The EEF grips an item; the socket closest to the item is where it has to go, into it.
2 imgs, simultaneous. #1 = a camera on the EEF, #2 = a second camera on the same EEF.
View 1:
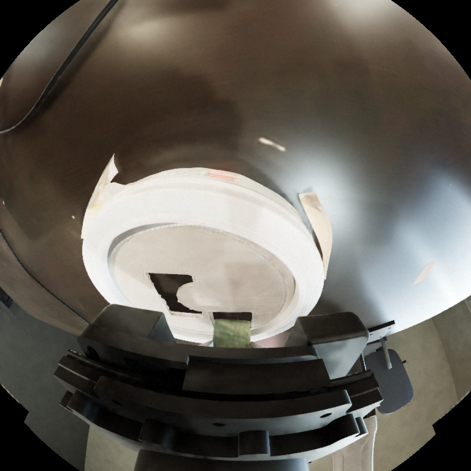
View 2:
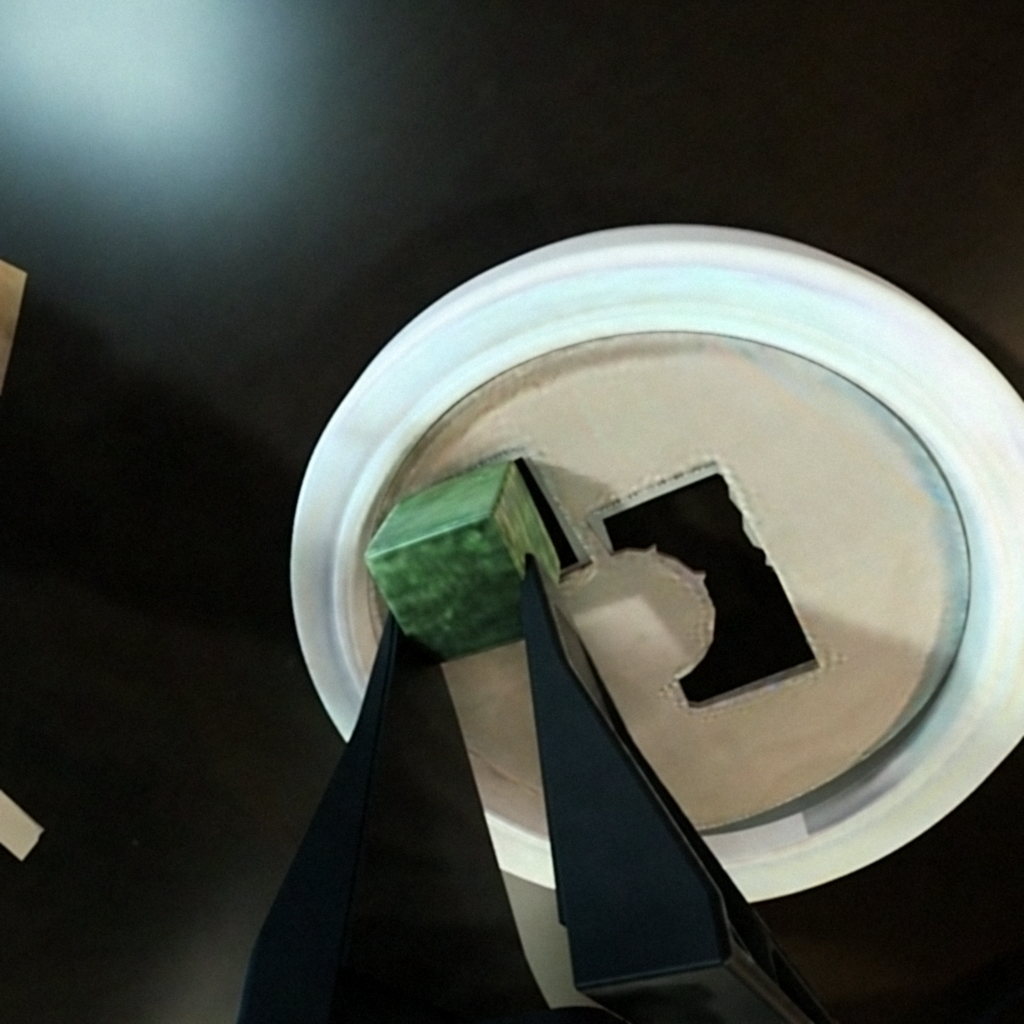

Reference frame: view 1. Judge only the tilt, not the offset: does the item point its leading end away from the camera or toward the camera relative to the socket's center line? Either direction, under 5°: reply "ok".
ok
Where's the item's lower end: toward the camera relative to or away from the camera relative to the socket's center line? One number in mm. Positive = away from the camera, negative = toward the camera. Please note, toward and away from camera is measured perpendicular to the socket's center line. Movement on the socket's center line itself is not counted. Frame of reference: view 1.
4
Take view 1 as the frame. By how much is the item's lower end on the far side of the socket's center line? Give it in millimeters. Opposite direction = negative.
4
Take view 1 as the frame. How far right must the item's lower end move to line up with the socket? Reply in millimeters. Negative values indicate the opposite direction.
0
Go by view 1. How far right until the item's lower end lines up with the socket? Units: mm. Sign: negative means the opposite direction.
0
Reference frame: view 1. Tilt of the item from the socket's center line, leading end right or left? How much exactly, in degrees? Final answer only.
0°
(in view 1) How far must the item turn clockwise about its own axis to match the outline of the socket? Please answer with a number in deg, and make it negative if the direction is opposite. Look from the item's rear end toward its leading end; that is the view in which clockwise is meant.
-7
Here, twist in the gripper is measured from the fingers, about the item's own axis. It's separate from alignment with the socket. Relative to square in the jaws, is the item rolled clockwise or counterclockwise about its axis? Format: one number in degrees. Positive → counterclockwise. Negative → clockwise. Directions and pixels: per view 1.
-2
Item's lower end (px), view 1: [231, 326]
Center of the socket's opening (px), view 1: [231, 321]
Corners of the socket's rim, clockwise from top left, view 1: [207, 311], [252, 311], [252, 328], [213, 328]
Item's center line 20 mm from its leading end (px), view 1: [230, 346]
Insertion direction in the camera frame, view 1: [0.03, -0.63, 0.77]
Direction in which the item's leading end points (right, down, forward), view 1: [0.03, -0.63, 0.78]
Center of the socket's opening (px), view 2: [491, 537]
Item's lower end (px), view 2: [481, 531]
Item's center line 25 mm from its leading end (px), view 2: [460, 584]
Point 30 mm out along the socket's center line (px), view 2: [468, 601]
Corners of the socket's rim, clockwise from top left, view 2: [391, 510], [521, 443], [593, 564], [466, 620]
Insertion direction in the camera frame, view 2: [0.14, -0.41, 0.90]
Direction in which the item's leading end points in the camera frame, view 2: [0.13, -0.41, 0.90]
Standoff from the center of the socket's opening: 3 mm
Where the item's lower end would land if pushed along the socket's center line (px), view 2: [483, 524]
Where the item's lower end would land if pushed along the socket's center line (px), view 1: [231, 322]
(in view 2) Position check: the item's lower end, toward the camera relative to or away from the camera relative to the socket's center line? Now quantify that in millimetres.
Toward, 2 mm
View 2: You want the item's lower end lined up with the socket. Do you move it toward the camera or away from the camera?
Away
